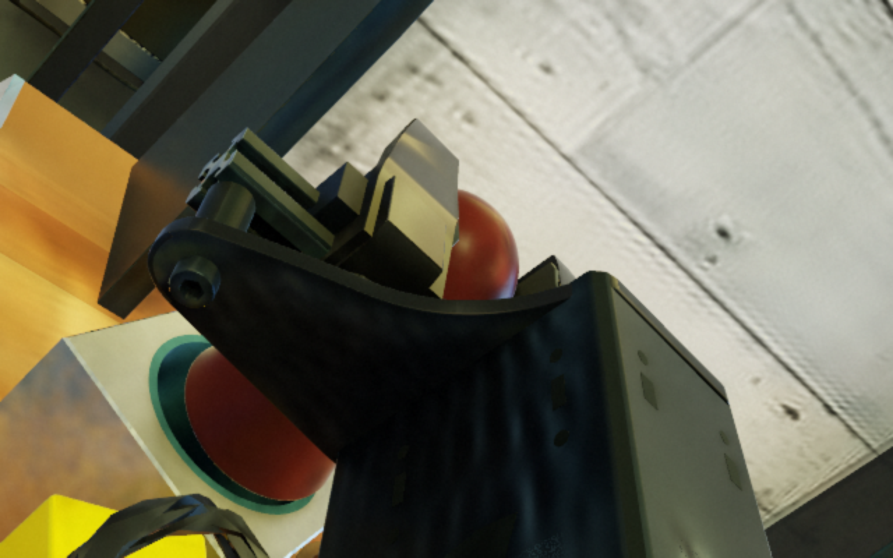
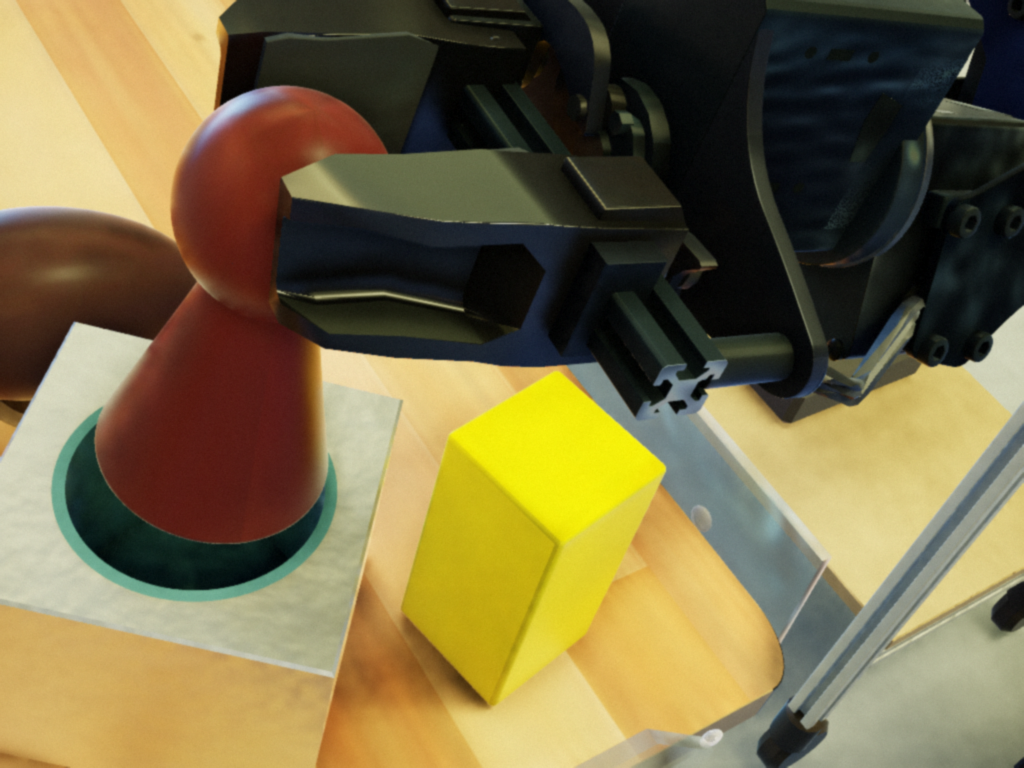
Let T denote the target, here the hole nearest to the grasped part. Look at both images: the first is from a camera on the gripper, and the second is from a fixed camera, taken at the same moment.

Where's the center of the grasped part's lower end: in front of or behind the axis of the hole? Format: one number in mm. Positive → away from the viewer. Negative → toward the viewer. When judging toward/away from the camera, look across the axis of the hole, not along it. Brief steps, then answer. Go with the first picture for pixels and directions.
The first picture: leading end at x=260, y=420, hole at x=239, y=420
The second picture: leading end at x=214, y=450, hole at x=198, y=483
Let g be the gap along the axis, d the offset away from the first picture's camera, and s the offset downward in the first picture
s ≈ 3.1 mm
In the first picture it looks 3.2 mm out along the axis: 0.83 g + 0.56 d = 3.2
In the second picture it looks 2.2 mm across the axis (right is positive): -1.0 d + 0.08 s = 2.2
Solving: g = 5.2 mm, d = -2.0 mm
Answer: -2.0

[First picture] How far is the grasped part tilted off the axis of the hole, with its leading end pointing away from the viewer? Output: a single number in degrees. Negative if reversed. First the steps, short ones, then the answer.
If it were straight, the grasped part would be seen about 57° from end-on
It's seen about 49° from end-on
Its rear end leans 57 - 49 = 8° toward the viewer, so its leading end points away from the viewer
Answer: 8
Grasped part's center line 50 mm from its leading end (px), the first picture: x=414, y=288
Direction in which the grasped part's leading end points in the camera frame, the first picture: [-0.68, 0.58, 0.45]
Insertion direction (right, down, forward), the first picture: [-0.71, 0.62, 0.33]
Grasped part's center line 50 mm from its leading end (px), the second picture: x=277, y=235
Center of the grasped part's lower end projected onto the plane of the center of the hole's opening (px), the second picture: x=212, y=469
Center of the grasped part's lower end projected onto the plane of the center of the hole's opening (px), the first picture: x=245, y=434

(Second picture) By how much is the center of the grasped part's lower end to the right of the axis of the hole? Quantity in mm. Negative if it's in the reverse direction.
2.2
